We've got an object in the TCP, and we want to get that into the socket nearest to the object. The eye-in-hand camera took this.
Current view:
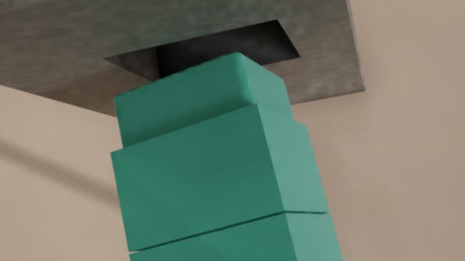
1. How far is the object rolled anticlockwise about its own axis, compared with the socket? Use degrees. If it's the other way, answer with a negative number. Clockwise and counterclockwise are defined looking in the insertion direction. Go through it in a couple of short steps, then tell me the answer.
Across its leading end, its midline runs from (145, 107) to (263, 65)
Matched to the socket, that would run from (141, 105) to (266, 67)
So it's rolled about 9° anticlockwise
Final answer: +9
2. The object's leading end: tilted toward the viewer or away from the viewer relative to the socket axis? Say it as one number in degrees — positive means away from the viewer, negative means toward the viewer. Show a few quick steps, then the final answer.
If it were straight, the object would be seen about 78° from end-on
It's seen about 73° from end-on
Its tail end leans 78 - 73 = 5° toward the viewer, so its leading end points away from the viewer
Final answer: +5
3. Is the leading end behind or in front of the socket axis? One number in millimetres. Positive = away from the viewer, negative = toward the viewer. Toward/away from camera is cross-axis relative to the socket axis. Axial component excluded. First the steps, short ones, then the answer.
Leading end at (202, 86), socket at (210, 57)
Gap along the axis ≈ 3.7 mm
Pushed straight in, it lands at (198, 61)
Its miss has a component of 1.6 px away from the viewer
Scale that way ≈ 1.71 px/mm
Offset = 1.6 / 1.71 = 0.9 mm
Final answer: +0.9
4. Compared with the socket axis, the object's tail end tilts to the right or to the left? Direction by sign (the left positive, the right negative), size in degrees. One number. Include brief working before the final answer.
Leading end at (202, 86)
20 mm back along its center line: (235, 228)
If it were straight, that would be at (223, 231)
The difference has a component of 11.6 px to the right
At about 7.55 px/mm, that's 11.6 / 7.55 = 1.5 mm
Its tail end leans asin(1.5 / 20) = 4° that way, so its leading end points to the left
Final answer: -4
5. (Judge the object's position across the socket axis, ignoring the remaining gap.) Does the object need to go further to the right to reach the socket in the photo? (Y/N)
Y
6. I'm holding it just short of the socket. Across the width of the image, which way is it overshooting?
To the left.
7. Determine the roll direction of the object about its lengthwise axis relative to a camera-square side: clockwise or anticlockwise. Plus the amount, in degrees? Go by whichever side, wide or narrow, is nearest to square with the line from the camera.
22° anticlockwise
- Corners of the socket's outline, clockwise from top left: (101, 58), (277, 19), (301, 57), (160, 86)
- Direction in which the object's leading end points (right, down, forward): [-0.21, -0.94, 0.28]
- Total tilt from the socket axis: 7°
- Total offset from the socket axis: 1.9 mm
